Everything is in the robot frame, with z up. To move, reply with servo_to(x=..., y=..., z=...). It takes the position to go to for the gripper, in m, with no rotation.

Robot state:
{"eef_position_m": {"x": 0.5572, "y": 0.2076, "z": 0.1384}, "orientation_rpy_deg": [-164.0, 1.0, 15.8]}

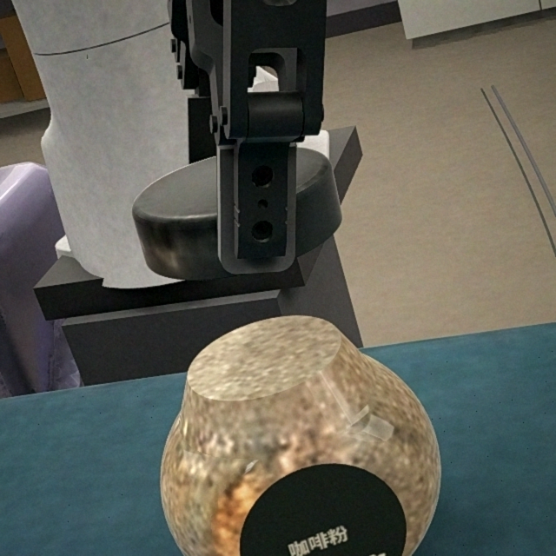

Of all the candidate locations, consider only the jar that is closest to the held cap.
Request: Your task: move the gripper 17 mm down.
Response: servo_to(x=0.5572, y=0.2076, z=0.1214)

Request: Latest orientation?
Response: [-164.0, 1.0, 15.8]

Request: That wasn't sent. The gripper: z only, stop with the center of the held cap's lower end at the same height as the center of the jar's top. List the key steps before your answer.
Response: Now at {"x": 0.5572, "y": 0.2076, "z": 0.1384}
Move by {"x": 0.0000, "y": 0.0000, "z": -0.0433}
x: 0.5572 + 0.0000 = 0.5572
y: 0.2076 + 0.0000 = 0.2076
z: 0.1384 - 0.0433 = 0.0951
Answer: servo_to(x=0.5572, y=0.2076, z=0.0951)
